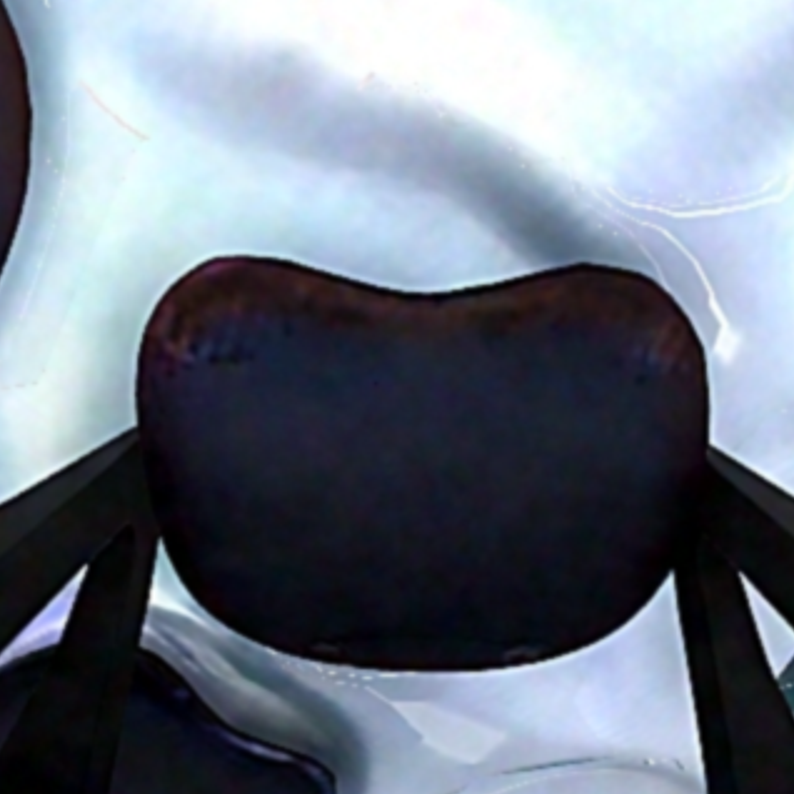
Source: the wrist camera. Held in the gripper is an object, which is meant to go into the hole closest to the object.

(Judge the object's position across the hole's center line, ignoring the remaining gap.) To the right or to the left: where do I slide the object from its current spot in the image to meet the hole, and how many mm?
To the left, 4.9 mm
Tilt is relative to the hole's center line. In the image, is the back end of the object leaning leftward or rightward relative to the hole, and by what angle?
Leftward, 8°
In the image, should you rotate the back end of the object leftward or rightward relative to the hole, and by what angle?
Rightward, 8°
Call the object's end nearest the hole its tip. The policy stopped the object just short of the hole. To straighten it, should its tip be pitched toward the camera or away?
Its tip should be pitched away from the camera.
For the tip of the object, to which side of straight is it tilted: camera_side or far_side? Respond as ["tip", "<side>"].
["tip", "camera_side"]
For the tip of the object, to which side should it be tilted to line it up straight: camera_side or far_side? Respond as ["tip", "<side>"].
["tip", "far_side"]
